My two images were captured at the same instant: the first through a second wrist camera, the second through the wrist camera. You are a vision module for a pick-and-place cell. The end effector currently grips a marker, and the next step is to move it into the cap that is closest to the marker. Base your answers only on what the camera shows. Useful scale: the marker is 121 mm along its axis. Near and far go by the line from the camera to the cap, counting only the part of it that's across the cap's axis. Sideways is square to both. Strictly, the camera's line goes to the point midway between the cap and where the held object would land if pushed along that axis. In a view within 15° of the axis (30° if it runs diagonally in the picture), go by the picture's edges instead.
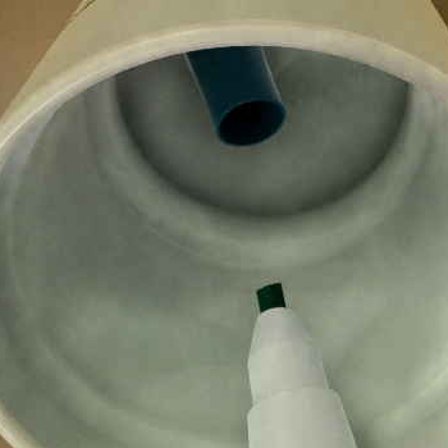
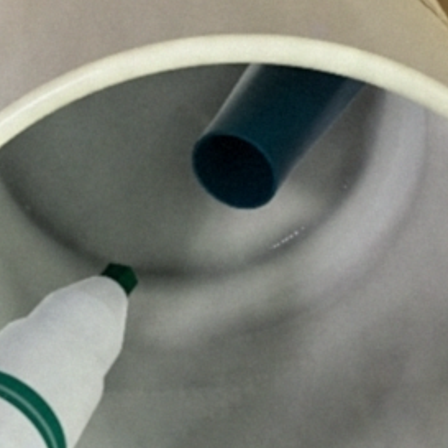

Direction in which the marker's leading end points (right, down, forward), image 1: [-0.23, -0.80, 0.55]
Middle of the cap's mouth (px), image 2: (234, 170)
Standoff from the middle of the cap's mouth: 35 mm
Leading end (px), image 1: (270, 282)
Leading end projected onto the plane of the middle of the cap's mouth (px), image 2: (229, 131)
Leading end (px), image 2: (122, 268)
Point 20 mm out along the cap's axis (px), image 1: (282, 203)
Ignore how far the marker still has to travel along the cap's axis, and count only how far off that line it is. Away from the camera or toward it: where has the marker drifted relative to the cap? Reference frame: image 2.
Toward it
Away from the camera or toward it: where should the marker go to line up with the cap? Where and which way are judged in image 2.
Away from it
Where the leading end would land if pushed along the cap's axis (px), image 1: (217, 135)
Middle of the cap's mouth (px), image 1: (251, 123)
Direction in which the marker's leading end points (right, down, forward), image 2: [0.47, -0.54, 0.70]
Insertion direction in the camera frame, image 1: [-0.35, -0.80, 0.48]
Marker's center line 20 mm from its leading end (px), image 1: (291, 383)
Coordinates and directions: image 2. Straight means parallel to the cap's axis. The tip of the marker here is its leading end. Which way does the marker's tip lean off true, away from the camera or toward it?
Away
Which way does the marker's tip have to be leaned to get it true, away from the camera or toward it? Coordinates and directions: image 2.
Toward
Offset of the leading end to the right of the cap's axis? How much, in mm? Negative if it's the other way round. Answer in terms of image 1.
-7
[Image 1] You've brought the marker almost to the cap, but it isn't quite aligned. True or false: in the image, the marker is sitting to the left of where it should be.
True
